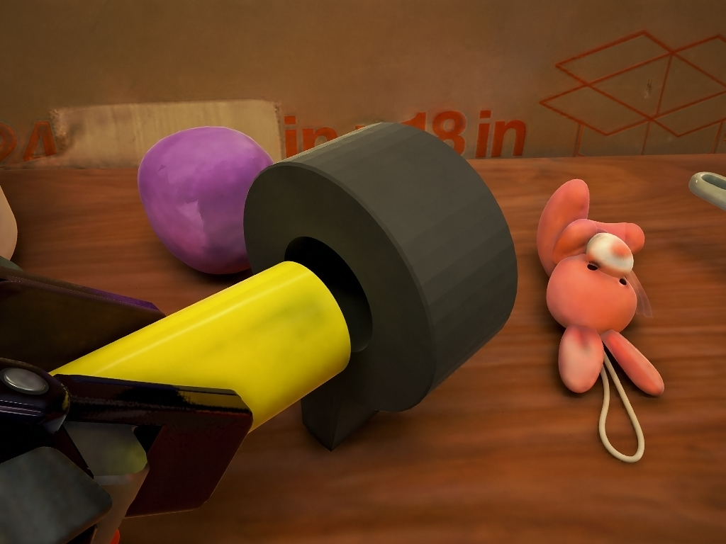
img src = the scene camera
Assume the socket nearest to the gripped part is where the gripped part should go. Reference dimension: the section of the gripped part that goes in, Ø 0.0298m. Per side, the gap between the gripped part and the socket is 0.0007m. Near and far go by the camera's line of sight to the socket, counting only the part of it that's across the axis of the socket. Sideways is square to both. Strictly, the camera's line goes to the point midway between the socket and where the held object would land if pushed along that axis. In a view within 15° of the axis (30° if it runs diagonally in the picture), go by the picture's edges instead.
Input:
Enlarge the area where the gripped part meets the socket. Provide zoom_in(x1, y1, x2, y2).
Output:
zoom_in(190, 190, 470, 470)
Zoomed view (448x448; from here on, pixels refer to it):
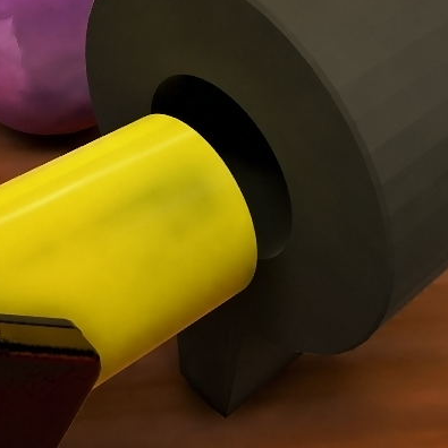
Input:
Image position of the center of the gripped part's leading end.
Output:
(191, 204)
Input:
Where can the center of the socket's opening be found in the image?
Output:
(217, 169)
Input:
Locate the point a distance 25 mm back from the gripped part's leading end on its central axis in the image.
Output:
(46, 285)
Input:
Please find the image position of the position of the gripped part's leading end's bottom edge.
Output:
(240, 290)
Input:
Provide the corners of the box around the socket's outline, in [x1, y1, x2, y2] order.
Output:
[150, 74, 291, 259]
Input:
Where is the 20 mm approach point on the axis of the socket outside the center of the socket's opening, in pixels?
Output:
(109, 236)
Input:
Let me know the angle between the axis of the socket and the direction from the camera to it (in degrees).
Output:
60.1°
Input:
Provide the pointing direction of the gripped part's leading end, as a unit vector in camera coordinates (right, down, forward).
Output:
[0.72, -0.39, 0.57]
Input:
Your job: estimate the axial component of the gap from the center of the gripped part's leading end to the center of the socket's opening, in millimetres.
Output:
5.2 mm
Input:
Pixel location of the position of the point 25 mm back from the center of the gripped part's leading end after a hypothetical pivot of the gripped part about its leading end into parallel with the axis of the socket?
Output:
(50, 294)
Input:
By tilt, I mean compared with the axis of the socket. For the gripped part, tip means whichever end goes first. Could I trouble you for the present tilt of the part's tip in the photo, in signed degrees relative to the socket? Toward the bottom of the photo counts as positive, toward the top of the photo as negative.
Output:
+3.0°
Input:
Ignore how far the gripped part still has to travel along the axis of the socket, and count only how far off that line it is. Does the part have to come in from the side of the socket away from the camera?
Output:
Yes
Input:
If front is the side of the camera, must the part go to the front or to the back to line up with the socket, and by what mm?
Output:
To the front, 3.0 mm.
